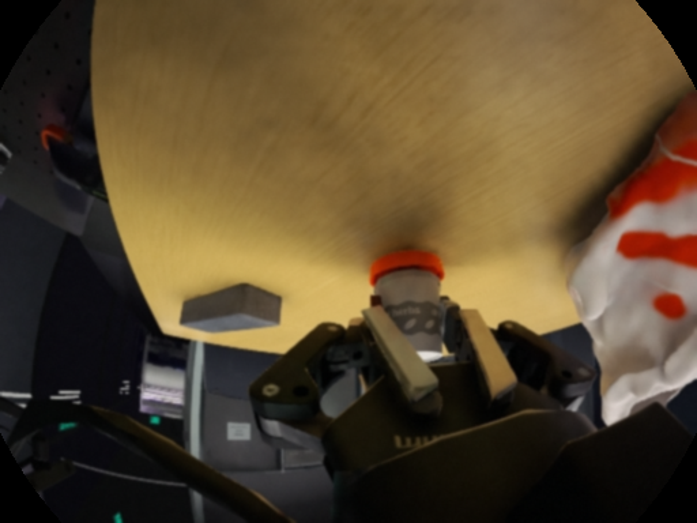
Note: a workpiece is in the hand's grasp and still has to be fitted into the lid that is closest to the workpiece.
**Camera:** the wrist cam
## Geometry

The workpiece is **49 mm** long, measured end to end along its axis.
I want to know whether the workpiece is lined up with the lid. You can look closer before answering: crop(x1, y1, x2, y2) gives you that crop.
crop(330, 220, 470, 360)
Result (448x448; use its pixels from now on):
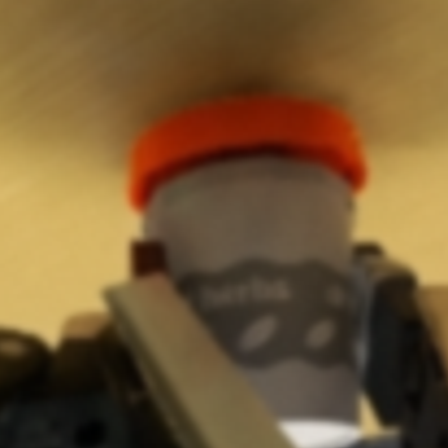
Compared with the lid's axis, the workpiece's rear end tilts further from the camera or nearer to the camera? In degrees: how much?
nearer, 7°
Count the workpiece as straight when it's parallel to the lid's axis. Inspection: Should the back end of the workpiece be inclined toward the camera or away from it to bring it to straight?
The back end should be inclined 7° away from the camera.
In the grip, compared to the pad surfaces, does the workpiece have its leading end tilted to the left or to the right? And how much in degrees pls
left, 1°
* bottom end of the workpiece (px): (248, 212)
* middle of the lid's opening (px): (249, 192)
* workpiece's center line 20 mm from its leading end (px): (256, 301)
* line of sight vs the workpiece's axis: 63°
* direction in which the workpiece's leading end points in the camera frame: [0.02, -0.84, 0.54]
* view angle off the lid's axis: 69°
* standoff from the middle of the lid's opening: 4.3 mm
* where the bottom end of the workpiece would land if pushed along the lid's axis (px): (247, 192)
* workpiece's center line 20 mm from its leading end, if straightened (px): (256, 304)
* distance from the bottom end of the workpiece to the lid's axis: 0.4 mm
